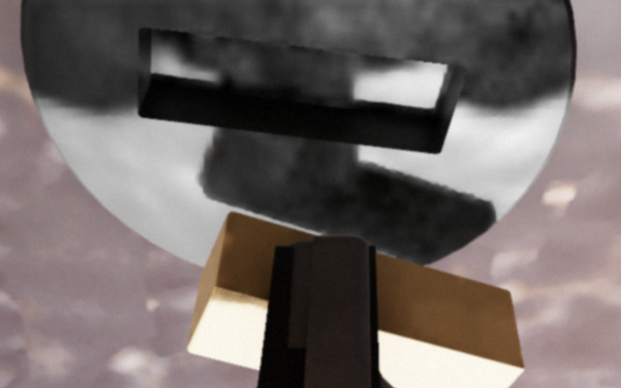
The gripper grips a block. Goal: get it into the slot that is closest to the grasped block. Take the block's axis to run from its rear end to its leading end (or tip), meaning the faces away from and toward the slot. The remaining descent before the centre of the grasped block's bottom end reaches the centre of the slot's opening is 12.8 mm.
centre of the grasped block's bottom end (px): (357, 282)
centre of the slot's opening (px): (298, 93)
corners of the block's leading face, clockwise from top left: (226, 206), (510, 290), (470, 347), (202, 273)
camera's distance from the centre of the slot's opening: 12.1 cm
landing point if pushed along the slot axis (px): (359, 223)
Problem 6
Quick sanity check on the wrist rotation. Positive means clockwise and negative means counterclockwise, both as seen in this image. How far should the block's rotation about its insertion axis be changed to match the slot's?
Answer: -13.6°
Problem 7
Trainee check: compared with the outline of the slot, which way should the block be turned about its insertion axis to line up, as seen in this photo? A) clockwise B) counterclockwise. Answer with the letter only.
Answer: B
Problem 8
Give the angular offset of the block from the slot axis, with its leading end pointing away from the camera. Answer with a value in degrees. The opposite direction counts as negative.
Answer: 0.3
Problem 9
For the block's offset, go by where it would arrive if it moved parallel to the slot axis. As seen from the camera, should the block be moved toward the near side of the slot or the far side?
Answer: near
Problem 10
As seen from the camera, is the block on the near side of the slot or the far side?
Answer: far
